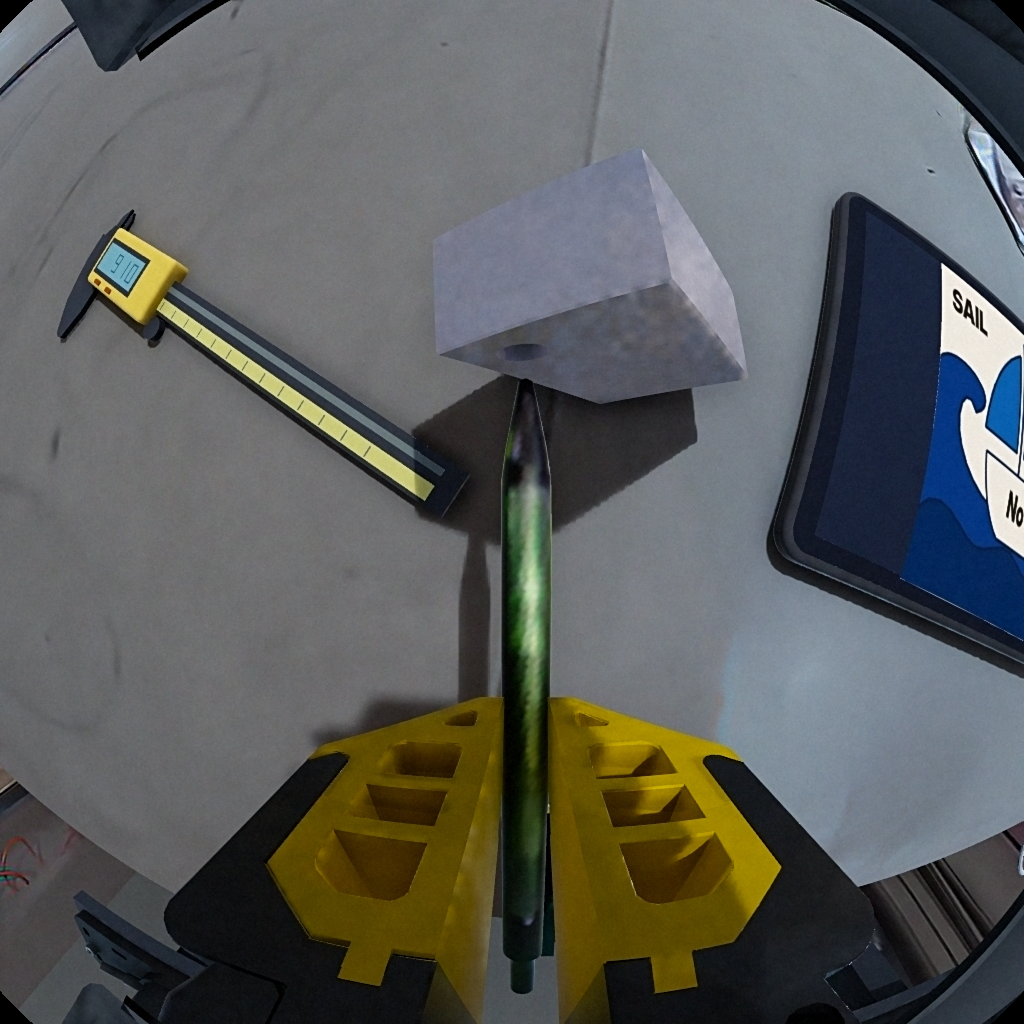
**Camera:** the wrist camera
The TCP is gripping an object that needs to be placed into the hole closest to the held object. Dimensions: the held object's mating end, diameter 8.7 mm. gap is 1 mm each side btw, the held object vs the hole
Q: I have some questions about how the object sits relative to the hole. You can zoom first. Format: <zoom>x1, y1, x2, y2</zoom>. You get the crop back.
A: <zoom>400, 280, 630, 510</zoom>
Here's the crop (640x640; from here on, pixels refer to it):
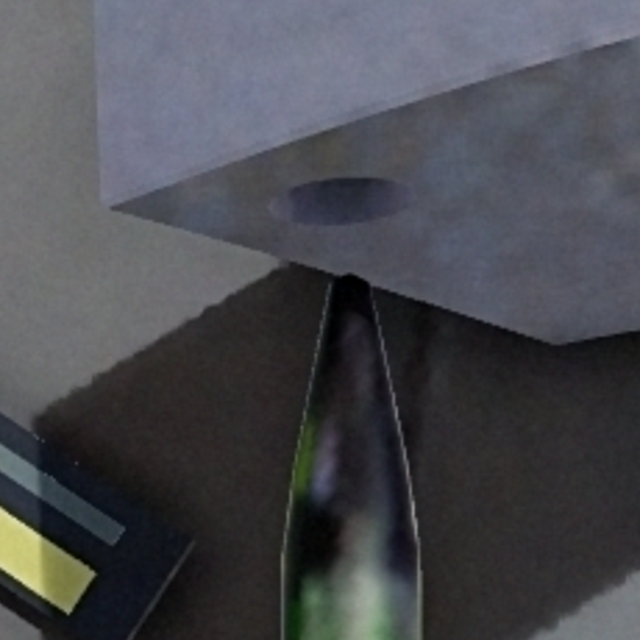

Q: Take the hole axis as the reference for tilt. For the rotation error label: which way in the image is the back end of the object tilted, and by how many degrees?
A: Left, 4°

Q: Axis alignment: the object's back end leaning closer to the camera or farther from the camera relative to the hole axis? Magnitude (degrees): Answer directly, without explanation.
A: 6 degrees closer

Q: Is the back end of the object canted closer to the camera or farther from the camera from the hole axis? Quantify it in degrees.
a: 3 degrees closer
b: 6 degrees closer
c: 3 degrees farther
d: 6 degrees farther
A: b
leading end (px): (349, 271)
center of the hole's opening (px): (342, 202)
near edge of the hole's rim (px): (339, 177)
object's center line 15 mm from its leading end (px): (351, 470)
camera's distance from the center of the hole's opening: 10.0 cm
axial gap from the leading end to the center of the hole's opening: 0.53 cm
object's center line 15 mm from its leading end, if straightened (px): (366, 473)
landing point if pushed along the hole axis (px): (343, 203)
